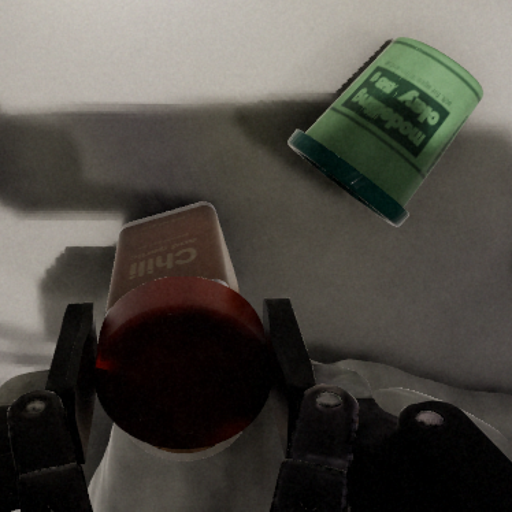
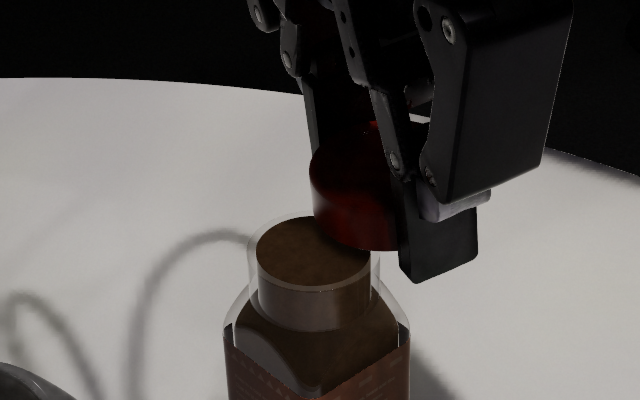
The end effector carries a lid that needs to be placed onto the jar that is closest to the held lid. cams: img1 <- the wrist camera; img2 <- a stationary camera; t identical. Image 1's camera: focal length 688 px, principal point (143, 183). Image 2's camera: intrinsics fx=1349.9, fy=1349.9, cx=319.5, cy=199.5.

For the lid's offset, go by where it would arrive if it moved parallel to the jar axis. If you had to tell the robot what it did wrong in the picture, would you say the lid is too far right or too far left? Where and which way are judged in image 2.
I'd say it's too far right.
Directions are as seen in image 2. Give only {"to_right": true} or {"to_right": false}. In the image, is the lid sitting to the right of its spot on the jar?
{"to_right": true}
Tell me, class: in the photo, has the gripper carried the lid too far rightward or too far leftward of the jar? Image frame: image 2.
It has carried it too far rightward.
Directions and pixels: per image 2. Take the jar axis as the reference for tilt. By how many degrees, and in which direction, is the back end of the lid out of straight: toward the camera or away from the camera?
2°, toward the camera
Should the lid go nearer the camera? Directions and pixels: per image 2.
Yes
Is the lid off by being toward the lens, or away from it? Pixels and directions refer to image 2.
Away from the lens, 11.2 mm.
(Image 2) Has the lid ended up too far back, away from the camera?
Yes
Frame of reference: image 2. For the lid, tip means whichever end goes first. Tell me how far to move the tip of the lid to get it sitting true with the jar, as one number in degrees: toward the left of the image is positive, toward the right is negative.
4°
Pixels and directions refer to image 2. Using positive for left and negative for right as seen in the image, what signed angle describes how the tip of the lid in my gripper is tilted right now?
-4°
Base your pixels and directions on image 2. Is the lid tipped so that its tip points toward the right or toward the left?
Its tip points toward the right.
